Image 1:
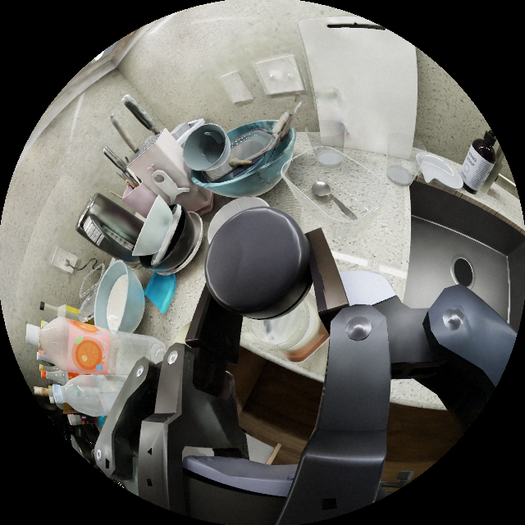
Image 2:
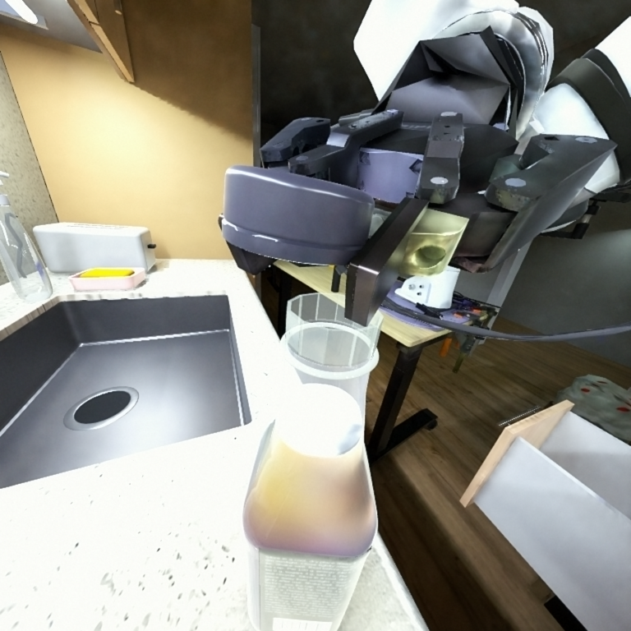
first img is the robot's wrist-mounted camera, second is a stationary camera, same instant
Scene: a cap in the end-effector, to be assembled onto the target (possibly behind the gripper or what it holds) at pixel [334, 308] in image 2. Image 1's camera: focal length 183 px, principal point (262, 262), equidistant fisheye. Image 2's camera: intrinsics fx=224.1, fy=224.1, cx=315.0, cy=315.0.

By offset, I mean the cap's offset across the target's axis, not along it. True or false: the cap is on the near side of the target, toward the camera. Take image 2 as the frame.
True
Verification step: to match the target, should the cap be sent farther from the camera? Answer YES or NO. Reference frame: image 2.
YES
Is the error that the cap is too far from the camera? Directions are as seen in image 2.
No
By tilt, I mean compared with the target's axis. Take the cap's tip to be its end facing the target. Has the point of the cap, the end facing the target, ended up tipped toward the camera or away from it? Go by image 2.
Away from it
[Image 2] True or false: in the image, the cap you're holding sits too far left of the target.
True
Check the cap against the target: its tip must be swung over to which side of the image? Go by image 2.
Right
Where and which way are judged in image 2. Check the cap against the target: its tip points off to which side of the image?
Left
